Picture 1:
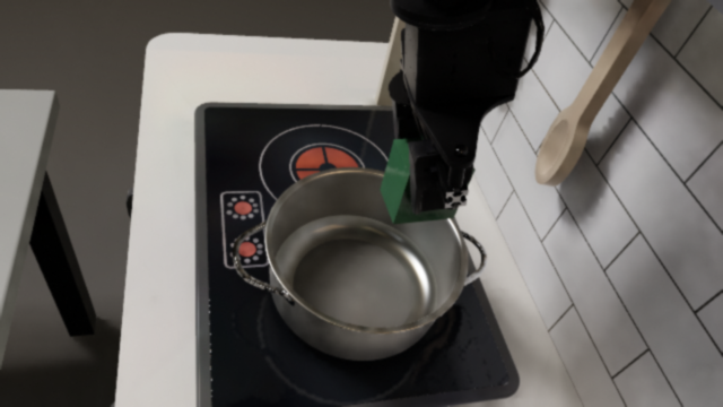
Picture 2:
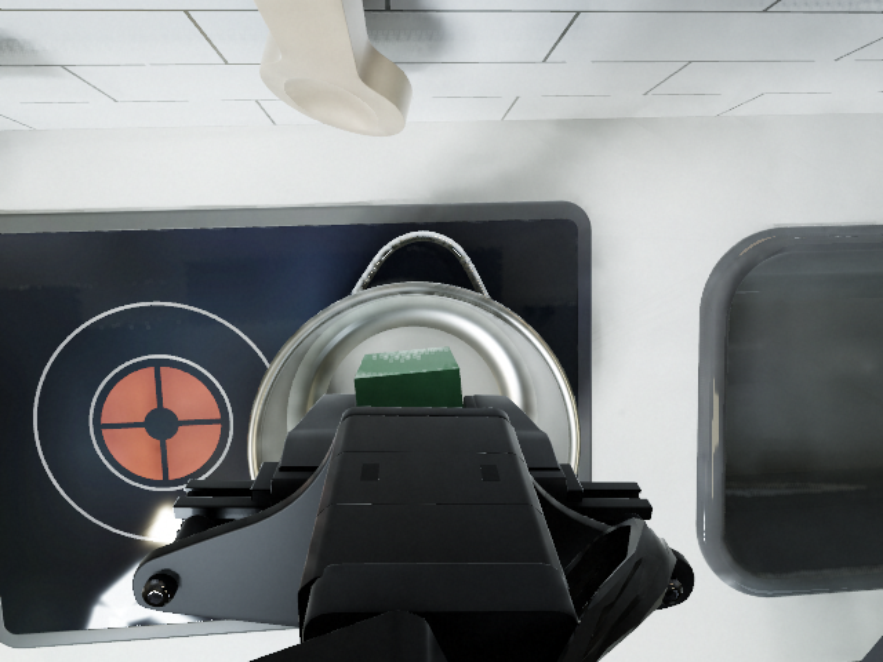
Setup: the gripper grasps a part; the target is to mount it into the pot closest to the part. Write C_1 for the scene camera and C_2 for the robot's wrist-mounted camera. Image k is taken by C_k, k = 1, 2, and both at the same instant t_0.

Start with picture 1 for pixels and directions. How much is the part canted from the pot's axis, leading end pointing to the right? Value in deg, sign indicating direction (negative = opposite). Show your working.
Leading end at [416, 203]
10 mm back along its center line: [420, 191]
If it were straight, that would be at [421, 191]
The difference has a component of 0.3 px to the left
At about 1.82 px/mm, that's 0.3 / 1.82 = 0.2 mm
Its back end leans asin(0.2 / 10) = 1° that way, so its leading end points to the right
=> 1
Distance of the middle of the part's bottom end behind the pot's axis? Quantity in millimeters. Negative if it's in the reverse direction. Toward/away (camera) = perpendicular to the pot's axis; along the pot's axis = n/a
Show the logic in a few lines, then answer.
Picture 1: leading end at [416, 203], pot at [369, 239]
Picture 2: leading end at [412, 407], pot at [417, 449]
Let g be the gap along the axis, d the offset away from picture 1's camera, and s the offset to the right in picture 1
s ≈ 18.8 mm
In picture 1 it looks 27.3 mm out along the axis: 0.64 g + 0.77 d - 0.04 s = 27.3
In picture 2 it looks -13.0 mm out along the axis: 0.3 g - 0.52 d - 0.8 s = -13.0
Solving: g = 28.7 mm, d = 12.6 mm
=> 12.6
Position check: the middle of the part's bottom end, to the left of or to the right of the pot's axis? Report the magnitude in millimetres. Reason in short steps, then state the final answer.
Leading end at [416, 203], pot at [369, 239]
Gap along the axis ≈ 28.7 mm
Pushed straight in, it lands at [404, 235]
Its miss has a component of 31.6 px to the right
Scale that way ≈ 1.68 px/mm
Offset = 31.6 / 1.68 = 18.8 mm
=> right, 18.8 mm
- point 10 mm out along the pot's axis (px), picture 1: [372, 229]
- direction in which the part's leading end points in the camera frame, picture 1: [-0.17, 0.67, 0.72]
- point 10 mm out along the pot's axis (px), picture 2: [418, 458]
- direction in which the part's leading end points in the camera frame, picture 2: [-0.06, -0.12, 0.99]
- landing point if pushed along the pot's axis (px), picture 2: [410, 388]
